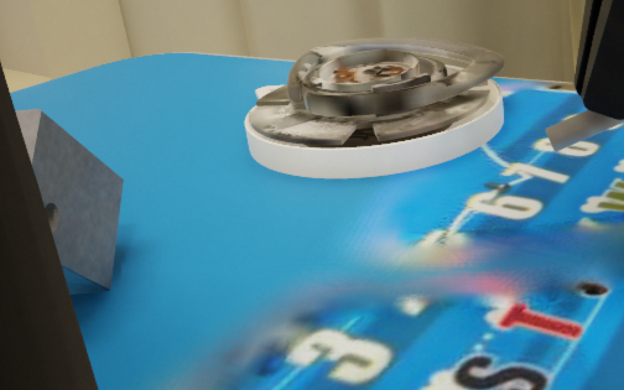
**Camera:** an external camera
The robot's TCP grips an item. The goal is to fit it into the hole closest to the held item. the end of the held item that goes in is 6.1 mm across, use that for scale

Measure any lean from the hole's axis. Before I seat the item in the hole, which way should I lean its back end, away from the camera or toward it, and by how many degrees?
Away from the camera, by 10 degrees.

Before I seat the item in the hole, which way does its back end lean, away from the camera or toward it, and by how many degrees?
Toward the camera, by 10 degrees.

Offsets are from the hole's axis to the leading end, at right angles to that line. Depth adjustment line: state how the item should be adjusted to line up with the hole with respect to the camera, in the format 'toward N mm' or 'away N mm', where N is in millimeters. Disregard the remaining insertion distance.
away 4.0 mm

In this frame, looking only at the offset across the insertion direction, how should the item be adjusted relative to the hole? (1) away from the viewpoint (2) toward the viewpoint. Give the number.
1

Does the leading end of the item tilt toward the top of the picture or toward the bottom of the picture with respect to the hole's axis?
down

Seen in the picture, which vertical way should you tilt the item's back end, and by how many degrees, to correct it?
Down, 19°
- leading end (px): (549, 140)
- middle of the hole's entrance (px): (51, 217)
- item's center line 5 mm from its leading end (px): (569, 132)
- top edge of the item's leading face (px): (544, 129)
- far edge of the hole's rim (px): (59, 216)
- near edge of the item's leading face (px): (549, 141)
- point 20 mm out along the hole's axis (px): (134, 209)
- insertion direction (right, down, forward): [-1.00, 0.09, -0.01]
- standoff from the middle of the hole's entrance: 121.3 mm
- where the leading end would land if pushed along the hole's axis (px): (40, 188)
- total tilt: 21°
